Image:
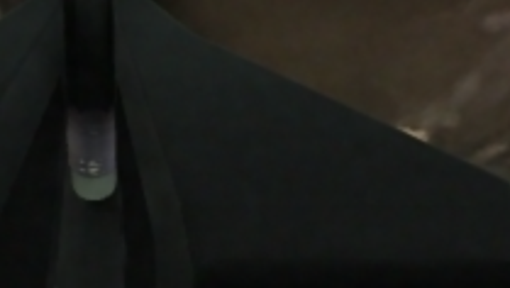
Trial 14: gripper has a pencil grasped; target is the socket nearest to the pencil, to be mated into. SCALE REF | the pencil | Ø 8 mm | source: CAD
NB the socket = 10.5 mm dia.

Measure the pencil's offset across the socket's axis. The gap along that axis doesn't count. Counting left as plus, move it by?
-2 mm

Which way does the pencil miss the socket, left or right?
left

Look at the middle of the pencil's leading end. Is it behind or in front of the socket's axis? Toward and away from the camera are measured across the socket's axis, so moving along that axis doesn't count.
In front

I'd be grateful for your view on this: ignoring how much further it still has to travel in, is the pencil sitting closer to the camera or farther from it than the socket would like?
closer

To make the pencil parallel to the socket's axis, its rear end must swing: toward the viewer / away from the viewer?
Away

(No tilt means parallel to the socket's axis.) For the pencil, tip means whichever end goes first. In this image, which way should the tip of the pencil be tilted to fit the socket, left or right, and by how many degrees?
Right, 11 degrees

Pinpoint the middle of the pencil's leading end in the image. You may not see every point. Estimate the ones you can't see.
[94, 186]

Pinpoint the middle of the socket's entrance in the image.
[109, 187]

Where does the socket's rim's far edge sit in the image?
[102, 165]

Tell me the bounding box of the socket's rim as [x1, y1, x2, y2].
[77, 164, 140, 212]

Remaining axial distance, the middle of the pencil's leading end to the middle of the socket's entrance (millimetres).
3 mm

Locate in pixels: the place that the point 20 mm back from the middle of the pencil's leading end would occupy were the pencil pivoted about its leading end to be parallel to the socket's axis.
[64, 88]

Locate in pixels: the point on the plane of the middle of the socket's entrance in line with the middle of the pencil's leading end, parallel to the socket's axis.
[98, 200]

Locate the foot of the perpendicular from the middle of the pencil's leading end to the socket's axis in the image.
[104, 173]
